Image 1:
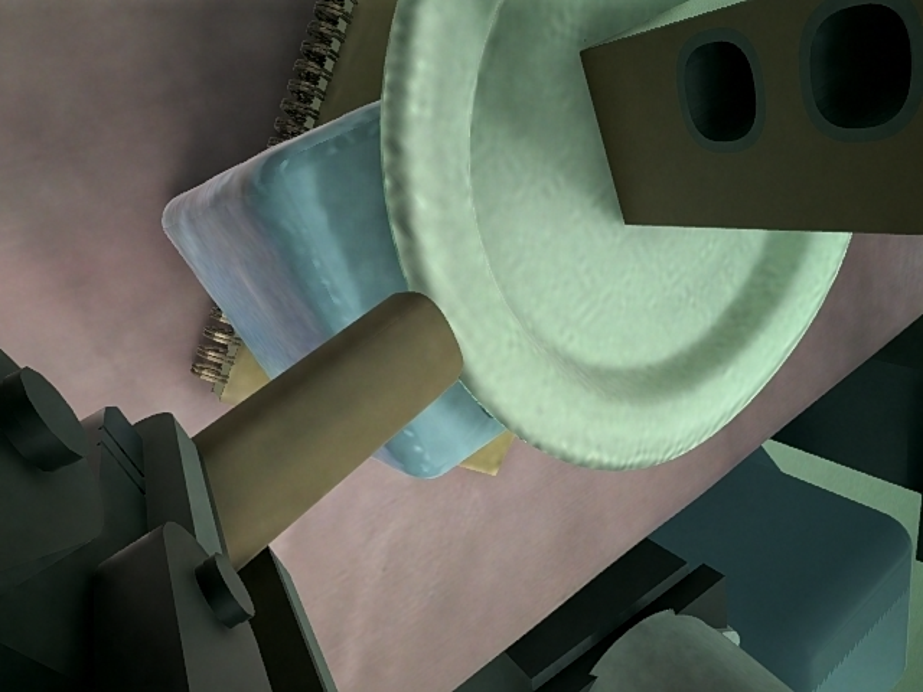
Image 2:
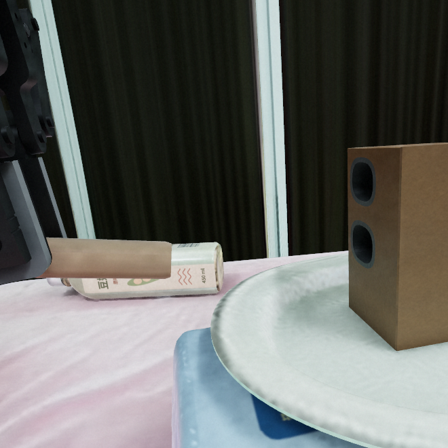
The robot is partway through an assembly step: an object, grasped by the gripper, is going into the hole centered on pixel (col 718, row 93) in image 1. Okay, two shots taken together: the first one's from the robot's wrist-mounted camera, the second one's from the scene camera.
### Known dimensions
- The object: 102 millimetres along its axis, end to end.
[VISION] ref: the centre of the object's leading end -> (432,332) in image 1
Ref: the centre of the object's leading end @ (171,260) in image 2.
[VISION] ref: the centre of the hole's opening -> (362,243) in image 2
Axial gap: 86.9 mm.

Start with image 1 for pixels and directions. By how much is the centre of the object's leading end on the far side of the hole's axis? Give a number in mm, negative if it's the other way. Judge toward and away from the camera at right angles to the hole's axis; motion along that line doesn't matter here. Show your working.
Image 1: leading end at (432,332), hole at (718,93)
Image 2: leading end at (171,260), hole at (362,243)
Let g be the gap along the axis, d the offset away from image 1's camera, and s the offset downward in image 1
s ≈ 11.2 mm
In image 1 it looks 53.1 mm out along the axis: 0.63 g + 0.77 d - 0.04 s = 53.1
In image 2 it looks 74.7 mm out along the axis: 0.91 g - 0.03 d - 0.41 s = 74.7
Solving: g = 87.1 mm, d = -1.7 mm
Answer: -1.7
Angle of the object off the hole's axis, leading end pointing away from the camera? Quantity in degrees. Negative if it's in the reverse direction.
+8
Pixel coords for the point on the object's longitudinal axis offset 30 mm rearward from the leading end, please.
(287,446)
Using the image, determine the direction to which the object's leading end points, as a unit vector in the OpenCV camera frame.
[0.67, -0.56, 0.48]
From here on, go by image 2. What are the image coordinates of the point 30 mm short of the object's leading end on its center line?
(88,258)
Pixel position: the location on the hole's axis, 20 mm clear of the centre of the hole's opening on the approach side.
(322,248)
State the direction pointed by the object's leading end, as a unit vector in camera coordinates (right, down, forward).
[0.96, 0.03, 0.28]
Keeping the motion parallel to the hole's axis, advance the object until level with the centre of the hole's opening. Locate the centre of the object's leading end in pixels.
(371,237)
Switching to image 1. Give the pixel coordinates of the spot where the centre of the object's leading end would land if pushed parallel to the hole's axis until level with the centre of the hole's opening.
(748,136)
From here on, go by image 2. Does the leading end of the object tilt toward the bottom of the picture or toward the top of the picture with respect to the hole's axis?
down
